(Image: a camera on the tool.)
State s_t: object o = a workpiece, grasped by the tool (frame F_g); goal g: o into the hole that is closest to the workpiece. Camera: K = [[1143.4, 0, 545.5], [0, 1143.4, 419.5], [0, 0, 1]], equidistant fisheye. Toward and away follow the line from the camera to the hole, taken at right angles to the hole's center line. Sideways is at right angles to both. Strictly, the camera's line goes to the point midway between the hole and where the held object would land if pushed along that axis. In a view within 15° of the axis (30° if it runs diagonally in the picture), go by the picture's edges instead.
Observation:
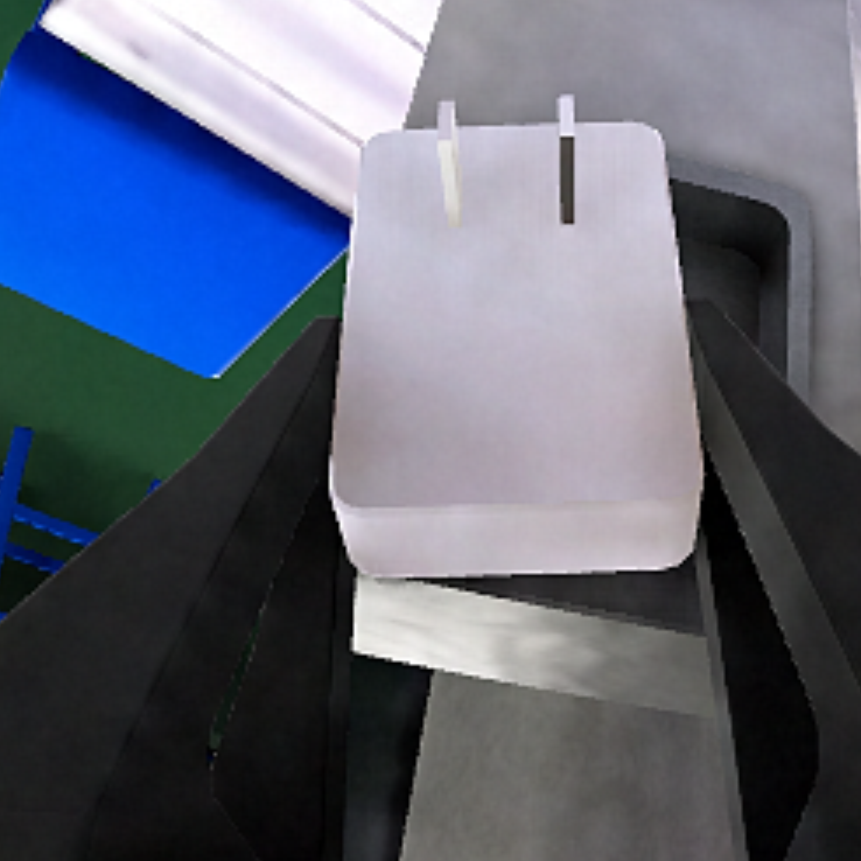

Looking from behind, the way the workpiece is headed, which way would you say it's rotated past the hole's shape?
Counterclockwise.
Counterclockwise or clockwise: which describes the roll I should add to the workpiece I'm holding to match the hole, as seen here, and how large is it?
Clockwise, 9°.
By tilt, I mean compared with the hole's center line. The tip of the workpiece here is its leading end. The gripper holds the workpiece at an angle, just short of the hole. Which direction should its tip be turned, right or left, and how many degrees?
Left, 13 degrees
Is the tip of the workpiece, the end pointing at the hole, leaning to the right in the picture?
Yes
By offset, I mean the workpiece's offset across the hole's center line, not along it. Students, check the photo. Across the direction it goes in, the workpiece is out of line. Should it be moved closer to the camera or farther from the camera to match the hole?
Farther
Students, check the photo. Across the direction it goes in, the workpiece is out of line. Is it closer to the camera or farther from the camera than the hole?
Closer
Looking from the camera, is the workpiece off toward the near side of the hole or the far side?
Near side
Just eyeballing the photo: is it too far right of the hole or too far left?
It's too far left.
